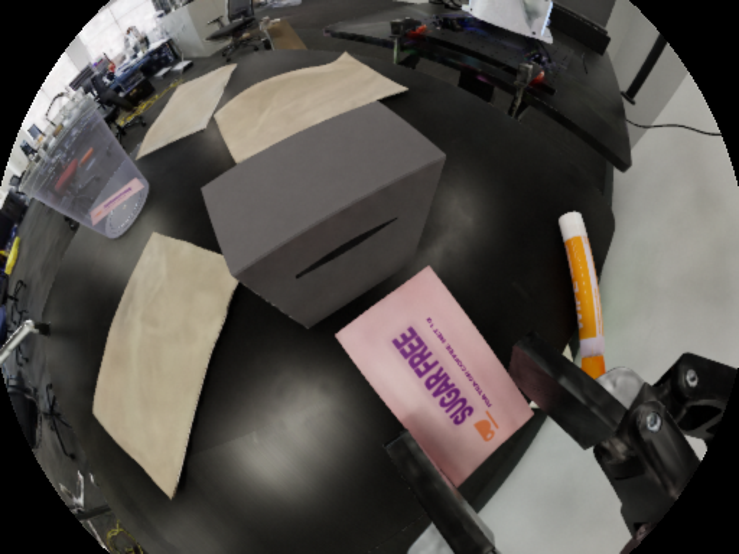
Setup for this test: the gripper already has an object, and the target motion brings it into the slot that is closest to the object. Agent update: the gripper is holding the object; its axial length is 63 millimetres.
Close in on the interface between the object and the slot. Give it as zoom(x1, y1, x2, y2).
zoom(180, 134, 600, 554)
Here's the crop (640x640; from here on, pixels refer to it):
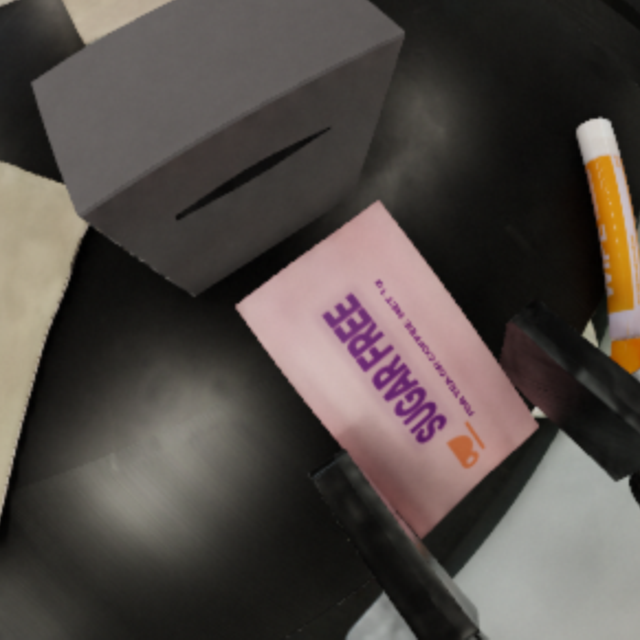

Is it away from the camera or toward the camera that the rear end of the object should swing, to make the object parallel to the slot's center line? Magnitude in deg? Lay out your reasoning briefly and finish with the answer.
Leading end at x=309, y=249
50 mm back along its center line: x=454, y=446
If it were straight, that would be at x=457, y=457
The difference has a component of 9.9 px away from the camera
At about 1.96 px/mm, that's 9.9 / 1.96 = 5.1 mm
Its rear end leans asin(5.1 / 50) = 6° that way, so its leading end points toward the camera
Answer: toward, 6°

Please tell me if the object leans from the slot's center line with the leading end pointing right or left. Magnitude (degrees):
left, 1°

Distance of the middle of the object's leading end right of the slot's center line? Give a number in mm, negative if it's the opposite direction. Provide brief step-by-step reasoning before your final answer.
Leading end at x=309, y=249, slot at x=256, y=170
Gap along the axis ≈ 19.8 mm
Pushed straight in, it lands at x=253, y=172
Its miss has a component of 3.2 px left
Scale that way ≈ 4.88 px/mm
Offset = 3.2 / 4.88 = 0.7 mm
Answer: -0.7

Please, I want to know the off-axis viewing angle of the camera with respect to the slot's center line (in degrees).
65°

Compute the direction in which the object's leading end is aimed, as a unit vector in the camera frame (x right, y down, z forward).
[-0.58, -0.79, 0.19]

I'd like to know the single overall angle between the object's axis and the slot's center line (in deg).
6°
